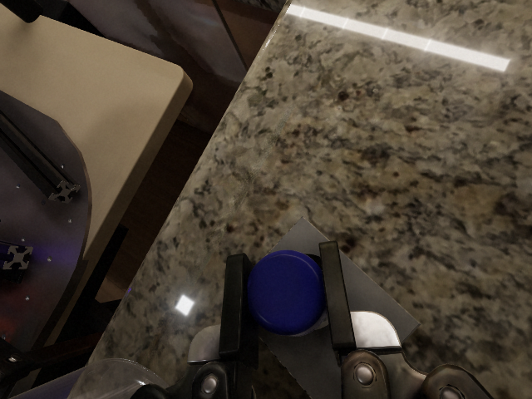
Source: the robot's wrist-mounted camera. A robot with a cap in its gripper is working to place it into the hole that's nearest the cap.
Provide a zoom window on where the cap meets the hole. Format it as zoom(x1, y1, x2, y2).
zoom(200, 200, 370, 370)
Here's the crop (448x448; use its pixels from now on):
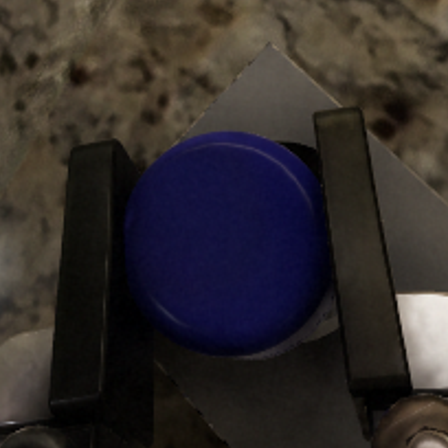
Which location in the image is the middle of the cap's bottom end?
(245, 256)
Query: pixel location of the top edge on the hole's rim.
(275, 140)
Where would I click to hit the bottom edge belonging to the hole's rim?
(280, 344)
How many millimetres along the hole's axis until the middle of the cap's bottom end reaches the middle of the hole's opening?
Hard to tell when looking along the axis: about 0 to 11 mm. A side view would help.
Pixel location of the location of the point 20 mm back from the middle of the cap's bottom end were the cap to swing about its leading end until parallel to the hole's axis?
(223, 274)
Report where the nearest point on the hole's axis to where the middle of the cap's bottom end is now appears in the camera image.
(272, 243)
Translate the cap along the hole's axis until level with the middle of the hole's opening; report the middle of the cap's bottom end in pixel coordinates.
(252, 251)
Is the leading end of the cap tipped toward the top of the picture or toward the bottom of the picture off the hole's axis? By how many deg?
Down, 14°
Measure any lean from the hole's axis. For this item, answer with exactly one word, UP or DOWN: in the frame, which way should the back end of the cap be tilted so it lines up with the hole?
DOWN
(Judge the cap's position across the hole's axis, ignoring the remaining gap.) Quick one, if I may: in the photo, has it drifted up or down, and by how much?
Down, 2 mm
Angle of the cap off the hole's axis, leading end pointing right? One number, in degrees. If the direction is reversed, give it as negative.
0
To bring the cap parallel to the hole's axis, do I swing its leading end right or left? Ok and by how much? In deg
0°
